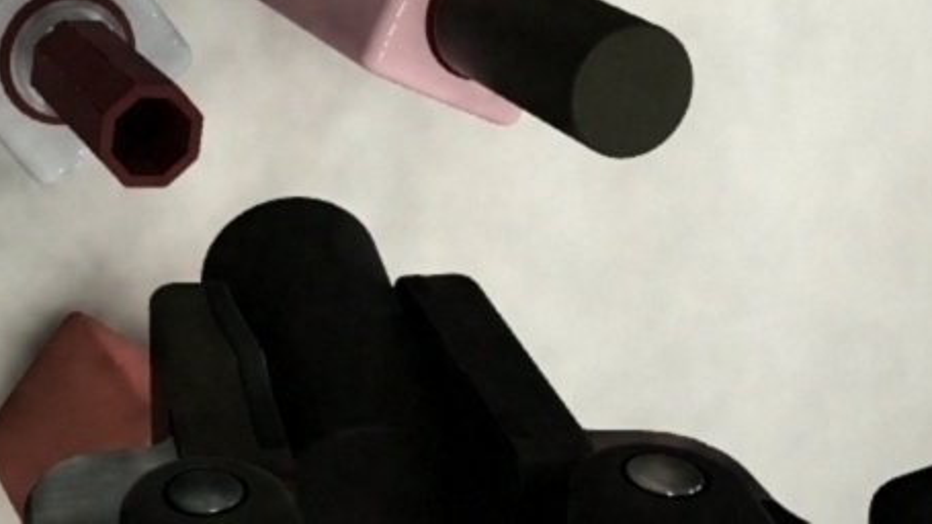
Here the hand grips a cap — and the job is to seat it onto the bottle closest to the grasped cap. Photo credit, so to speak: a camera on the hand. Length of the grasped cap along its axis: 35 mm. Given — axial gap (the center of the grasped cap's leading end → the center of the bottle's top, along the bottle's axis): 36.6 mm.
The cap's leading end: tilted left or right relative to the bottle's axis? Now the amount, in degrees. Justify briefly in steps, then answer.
Leading end at (289, 274)
30 mm back along its center line: (354, 477)
If it were straight, that would be at (441, 419)
The difference has a component of 79.2 px left
At about 11.66 px/mm, that's 79.2 / 11.66 = 6.8 mm
Its tail end leans asin(6.8 / 30) = 13° that way, so its leading end points right
Answer: Right, 13 deg
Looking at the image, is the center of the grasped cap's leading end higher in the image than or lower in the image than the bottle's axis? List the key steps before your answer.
Leading end at (289, 274), bottle at (151, 136)
Gap along the axis ≈ 36.6 mm
Pushed straight on, it lands at (159, 148)
Its miss has a component of 13.1 px down in the image
Scale that way ≈ 8.53 px/mm
Offset = 13.1 / 8.53 = 1.5 mm
Answer: Lower
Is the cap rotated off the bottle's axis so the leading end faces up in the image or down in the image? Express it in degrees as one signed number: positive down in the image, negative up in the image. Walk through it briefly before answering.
Leading end at (289, 274)
30 mm back along its center line: (354, 477)
If it were straight, that would be at (441, 419)
The difference has a component of 52.0 px down in the image
At about 11.58 px/mm, that's 52.0 / 11.58 = 4.5 mm
Its tail end leans asin(4.5 / 30) = 9° that way, so its leading end points up in the image
Answer: -9
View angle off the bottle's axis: 27 deg
